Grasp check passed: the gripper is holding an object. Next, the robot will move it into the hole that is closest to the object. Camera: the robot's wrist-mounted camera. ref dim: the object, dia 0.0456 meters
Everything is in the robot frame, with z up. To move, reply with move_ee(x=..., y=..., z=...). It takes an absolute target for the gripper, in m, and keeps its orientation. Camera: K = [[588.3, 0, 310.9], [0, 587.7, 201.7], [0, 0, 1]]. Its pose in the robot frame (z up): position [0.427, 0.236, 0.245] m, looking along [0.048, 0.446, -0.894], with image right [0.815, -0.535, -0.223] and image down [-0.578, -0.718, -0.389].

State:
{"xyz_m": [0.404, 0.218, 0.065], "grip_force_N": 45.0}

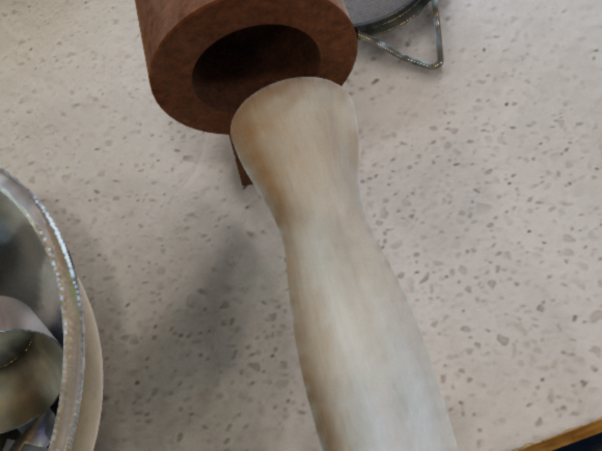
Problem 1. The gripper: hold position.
move_ee(x=0.404, y=0.218, z=0.065)

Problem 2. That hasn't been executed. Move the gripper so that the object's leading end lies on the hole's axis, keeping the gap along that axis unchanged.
move_ee(x=0.399, y=0.220, z=0.077)
